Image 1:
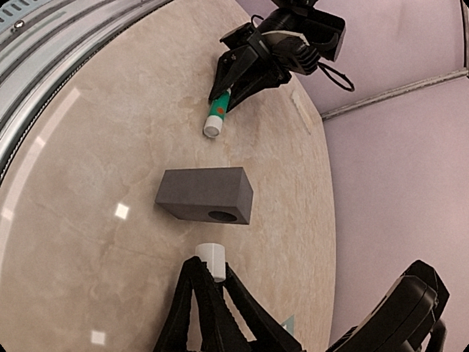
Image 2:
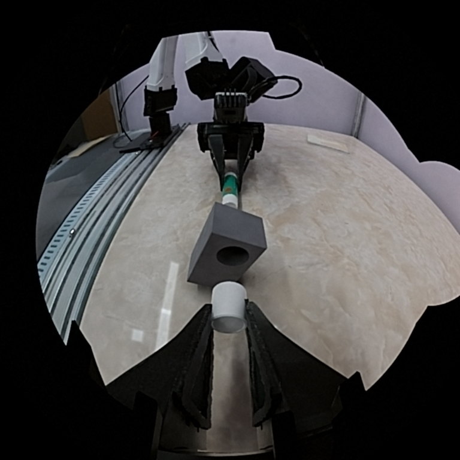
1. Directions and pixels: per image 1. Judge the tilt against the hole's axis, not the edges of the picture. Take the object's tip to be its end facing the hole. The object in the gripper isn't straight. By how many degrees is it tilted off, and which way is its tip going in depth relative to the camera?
13°, tip away from the camera
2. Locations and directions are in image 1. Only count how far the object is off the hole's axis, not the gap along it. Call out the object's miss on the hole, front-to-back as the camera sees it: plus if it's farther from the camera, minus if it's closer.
+1.8 mm
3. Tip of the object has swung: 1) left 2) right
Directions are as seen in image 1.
1
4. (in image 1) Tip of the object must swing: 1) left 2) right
2
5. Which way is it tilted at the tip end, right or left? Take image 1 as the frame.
left
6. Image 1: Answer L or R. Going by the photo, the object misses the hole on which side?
L
